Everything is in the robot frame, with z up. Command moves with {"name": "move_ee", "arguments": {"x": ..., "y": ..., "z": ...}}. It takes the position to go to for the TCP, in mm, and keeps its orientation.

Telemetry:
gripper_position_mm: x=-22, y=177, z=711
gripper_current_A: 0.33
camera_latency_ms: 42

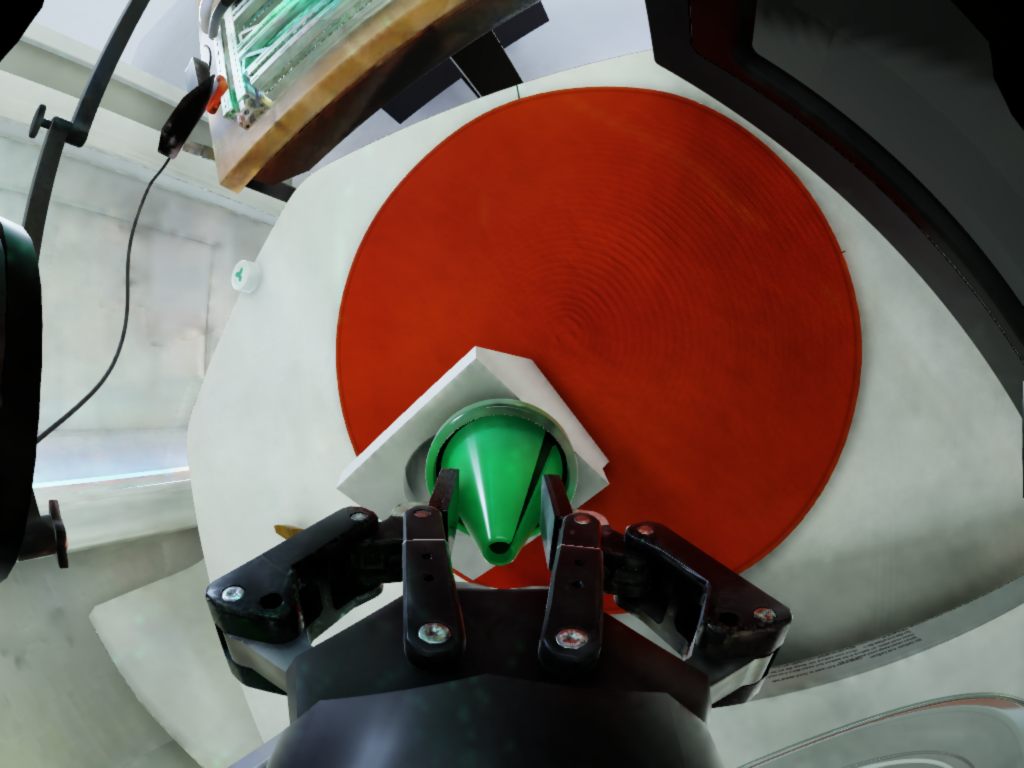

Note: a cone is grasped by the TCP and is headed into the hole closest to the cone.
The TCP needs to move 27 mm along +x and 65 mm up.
{"name": "move_ee", "arguments": {"x": 5, "y": 177, "z": 776}}
